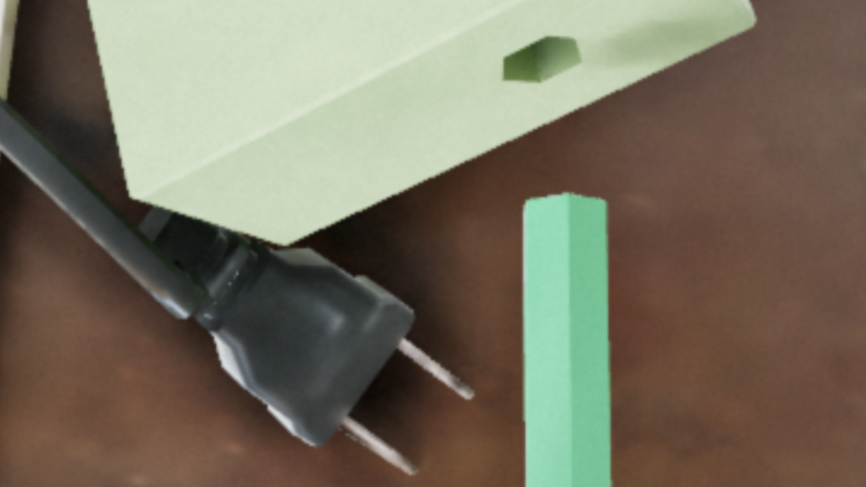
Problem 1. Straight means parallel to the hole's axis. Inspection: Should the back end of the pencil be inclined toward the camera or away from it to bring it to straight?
The back end should be inclined 2° toward the camera.
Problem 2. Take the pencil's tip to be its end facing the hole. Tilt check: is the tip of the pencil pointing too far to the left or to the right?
right
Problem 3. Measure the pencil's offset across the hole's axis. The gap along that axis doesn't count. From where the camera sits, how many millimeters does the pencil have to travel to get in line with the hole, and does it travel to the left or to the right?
2 mm, to the right
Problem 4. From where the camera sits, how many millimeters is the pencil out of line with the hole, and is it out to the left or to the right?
2 mm, to the left
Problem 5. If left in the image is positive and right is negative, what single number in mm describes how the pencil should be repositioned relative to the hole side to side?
-2 mm
